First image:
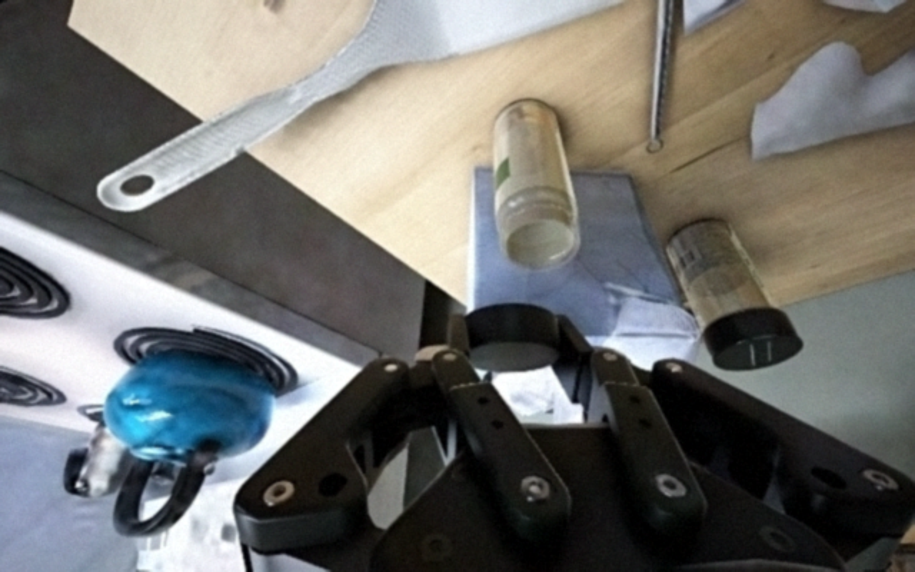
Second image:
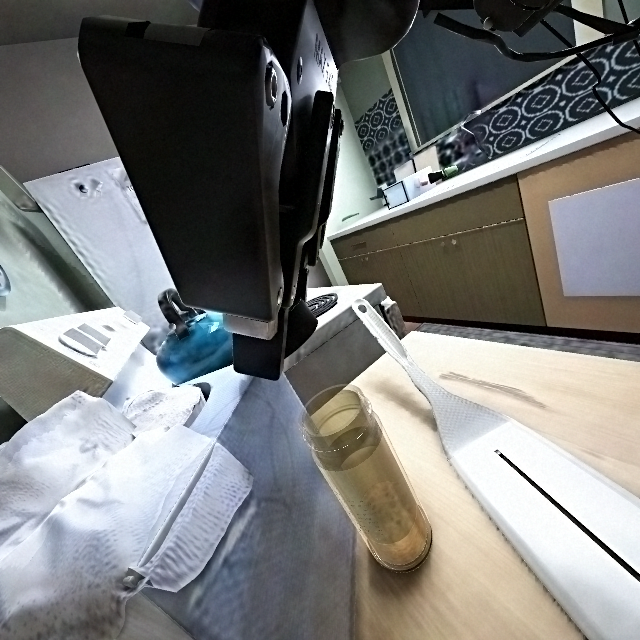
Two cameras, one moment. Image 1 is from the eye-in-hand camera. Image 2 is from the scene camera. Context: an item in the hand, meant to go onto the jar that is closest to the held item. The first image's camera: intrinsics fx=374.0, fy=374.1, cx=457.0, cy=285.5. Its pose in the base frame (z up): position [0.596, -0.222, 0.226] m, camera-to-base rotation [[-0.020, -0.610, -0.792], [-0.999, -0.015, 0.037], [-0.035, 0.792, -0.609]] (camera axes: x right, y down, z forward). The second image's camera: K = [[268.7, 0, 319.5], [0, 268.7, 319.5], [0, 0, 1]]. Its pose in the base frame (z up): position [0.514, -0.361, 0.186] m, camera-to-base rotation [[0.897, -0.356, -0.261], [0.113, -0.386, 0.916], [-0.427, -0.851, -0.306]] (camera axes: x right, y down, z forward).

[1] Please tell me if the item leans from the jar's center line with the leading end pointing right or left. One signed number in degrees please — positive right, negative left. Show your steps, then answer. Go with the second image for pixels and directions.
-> Leading end at x=285, y=343
10 mm back along its center line: x=274, y=328
If it were straight, that would be at x=276, y=327
The difference has a component of 2.7 px left
At about 1.96 px/mm, that's 2.7 / 1.96 = 1.4 mm
Its back end leans asin(1.4 / 10) = 8° that way, so its leading end points right
=> 8
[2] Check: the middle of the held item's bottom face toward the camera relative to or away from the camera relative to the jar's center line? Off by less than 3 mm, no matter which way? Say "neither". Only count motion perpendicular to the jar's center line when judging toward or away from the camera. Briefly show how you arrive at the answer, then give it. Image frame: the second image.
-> The second image: leading end at x=285, y=343, jar at x=330, y=407
The first image: leading end at x=508, y=324, jar at x=539, y=247
Let g be the gap along the axis, d the offset away from the second image's camera, and s the offset to the right in the second image
s ≈ -3.7 mm
In the second image it looks 39.5 mm out along the axis: 0.82 g + 0.57 d + 0.01 s = 39.5
In the first image it looks -17.5 mm across the axis (right is positive): -0.98 d - 0.18 s = -17.5
Solving: g = 35.3 mm, d = 18.5 mm
=> away
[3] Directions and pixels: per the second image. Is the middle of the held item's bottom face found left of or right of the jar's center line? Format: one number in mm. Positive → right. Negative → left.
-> -3.7
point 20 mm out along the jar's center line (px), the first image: x=544, y=281
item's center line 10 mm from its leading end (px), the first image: x=509, y=345
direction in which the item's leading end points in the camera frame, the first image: [0.01, -0.87, 0.49]
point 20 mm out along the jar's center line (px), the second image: x=312, y=376
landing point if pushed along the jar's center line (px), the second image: x=314, y=394
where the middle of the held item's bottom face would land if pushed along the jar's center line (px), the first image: x=504, y=262
